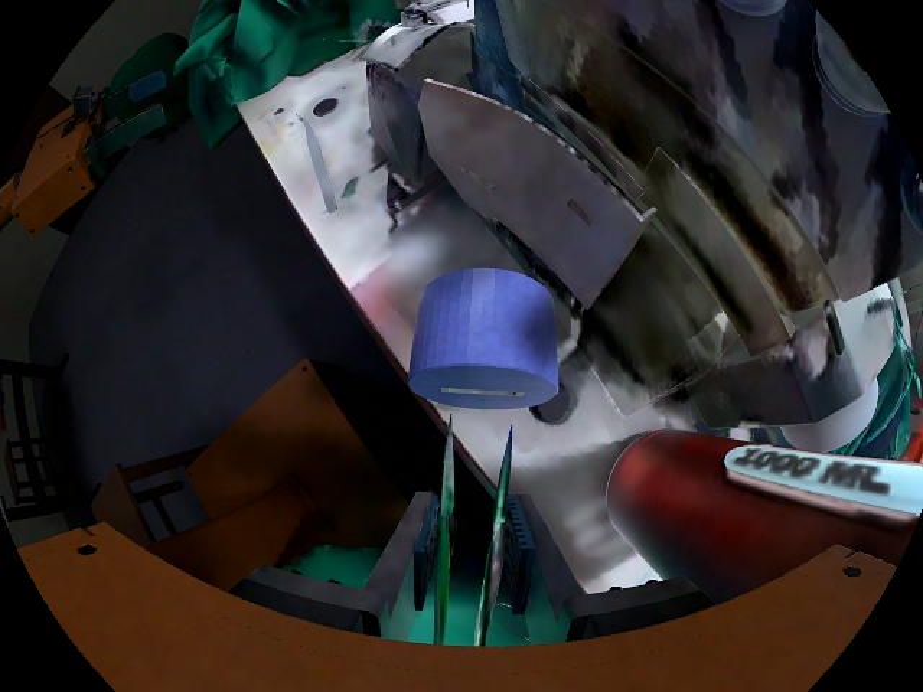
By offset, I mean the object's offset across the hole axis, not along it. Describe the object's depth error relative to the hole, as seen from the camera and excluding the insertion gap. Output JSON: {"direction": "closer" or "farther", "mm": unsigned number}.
{"direction": "closer", "mm": 7.8}

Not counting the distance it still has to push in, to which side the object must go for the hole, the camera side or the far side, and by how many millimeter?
To the far side, 7.8 mm.
